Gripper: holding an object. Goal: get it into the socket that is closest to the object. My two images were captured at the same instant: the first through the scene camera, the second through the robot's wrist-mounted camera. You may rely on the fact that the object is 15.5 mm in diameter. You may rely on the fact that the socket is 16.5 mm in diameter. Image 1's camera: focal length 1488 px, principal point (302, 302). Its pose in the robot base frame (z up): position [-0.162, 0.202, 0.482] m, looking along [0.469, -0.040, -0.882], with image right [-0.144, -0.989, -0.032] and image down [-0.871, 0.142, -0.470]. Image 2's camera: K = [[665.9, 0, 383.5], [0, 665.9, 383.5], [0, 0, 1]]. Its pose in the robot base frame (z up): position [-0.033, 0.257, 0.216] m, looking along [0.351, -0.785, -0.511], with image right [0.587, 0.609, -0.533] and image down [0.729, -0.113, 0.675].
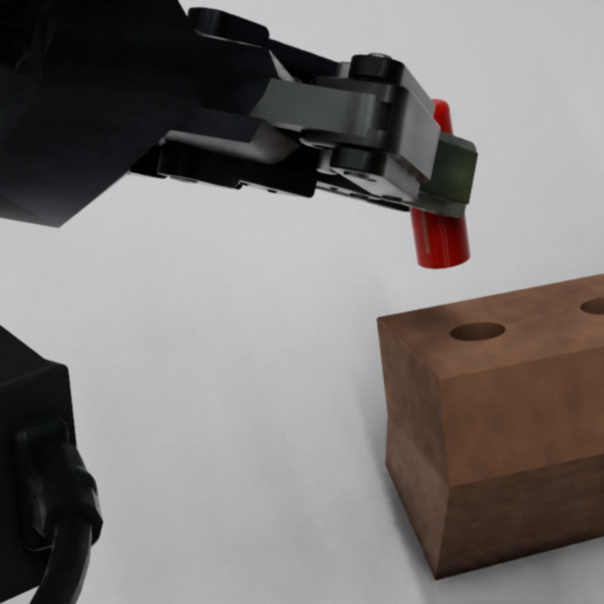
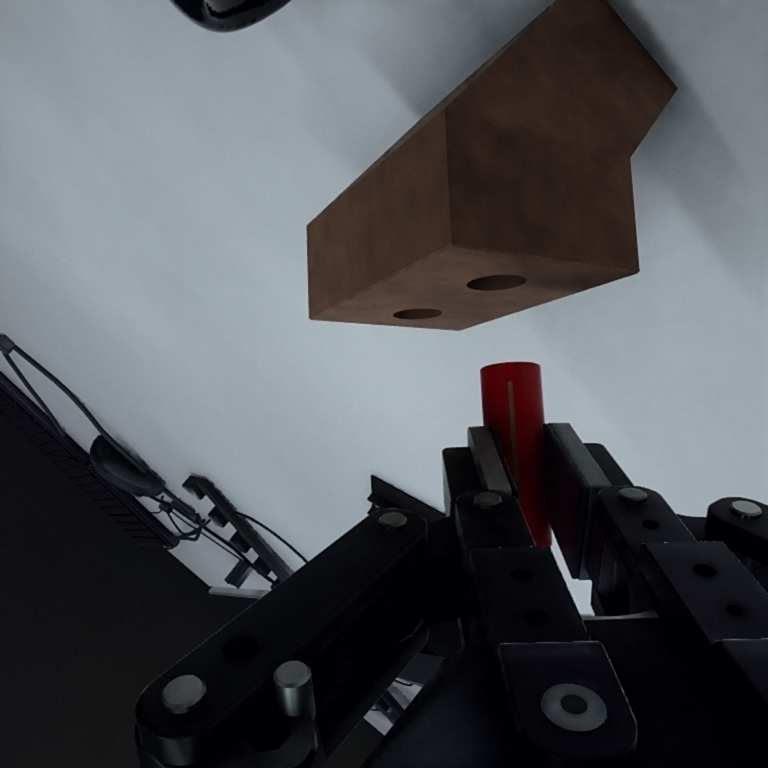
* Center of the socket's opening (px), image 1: (477, 331)
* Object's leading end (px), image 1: (444, 259)
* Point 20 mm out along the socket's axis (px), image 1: (471, 267)
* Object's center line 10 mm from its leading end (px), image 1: (439, 227)
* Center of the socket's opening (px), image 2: (496, 283)
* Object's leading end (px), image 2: (510, 367)
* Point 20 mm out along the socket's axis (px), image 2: (500, 353)
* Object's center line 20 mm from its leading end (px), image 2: (515, 444)
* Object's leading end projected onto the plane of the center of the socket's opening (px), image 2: (504, 272)
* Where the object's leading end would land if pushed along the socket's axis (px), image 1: (452, 342)
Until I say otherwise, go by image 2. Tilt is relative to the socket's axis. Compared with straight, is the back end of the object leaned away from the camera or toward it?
Toward the camera
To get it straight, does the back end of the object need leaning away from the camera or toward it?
Away from the camera
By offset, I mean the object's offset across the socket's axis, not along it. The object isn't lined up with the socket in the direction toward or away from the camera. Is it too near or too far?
Too near
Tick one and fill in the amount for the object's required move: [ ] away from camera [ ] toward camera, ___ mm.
Away from camera, 10.5 mm
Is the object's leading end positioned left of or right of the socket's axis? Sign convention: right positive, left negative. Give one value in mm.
2.3
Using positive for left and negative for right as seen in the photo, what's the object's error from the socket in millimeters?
-2.3 mm
